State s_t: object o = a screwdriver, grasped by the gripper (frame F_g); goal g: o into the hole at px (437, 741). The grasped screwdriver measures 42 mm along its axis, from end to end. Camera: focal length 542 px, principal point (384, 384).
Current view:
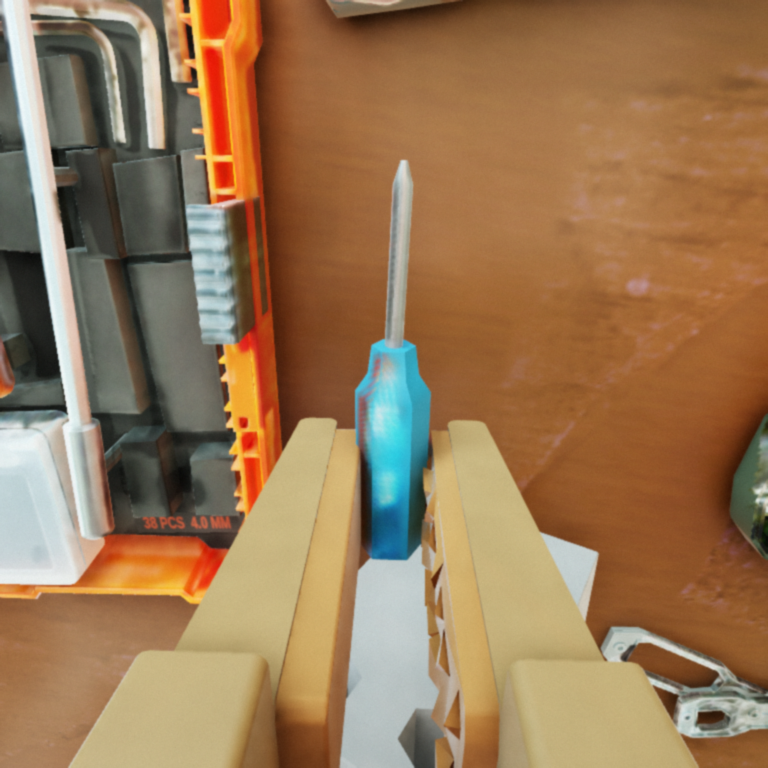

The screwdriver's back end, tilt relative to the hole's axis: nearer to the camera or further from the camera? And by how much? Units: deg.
1° nearer

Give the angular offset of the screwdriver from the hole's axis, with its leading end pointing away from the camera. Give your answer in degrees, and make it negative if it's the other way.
1

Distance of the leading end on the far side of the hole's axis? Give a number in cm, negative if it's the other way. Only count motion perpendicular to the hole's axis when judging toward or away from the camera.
-0.5

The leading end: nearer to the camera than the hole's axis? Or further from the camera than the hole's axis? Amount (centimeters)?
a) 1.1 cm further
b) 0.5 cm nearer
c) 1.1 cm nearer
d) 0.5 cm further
b

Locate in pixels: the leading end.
(390, 545)

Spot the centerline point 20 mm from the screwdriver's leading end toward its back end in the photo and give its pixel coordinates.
(392, 390)

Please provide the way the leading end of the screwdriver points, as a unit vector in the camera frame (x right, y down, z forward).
[-0.01, 0.92, 0.40]

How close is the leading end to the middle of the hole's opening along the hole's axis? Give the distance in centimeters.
4.0 cm

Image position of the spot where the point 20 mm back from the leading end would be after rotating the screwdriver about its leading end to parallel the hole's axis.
(392, 388)

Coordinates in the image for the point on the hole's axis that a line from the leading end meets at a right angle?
(452, 525)

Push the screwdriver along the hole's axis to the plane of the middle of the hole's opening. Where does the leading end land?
(386, 767)
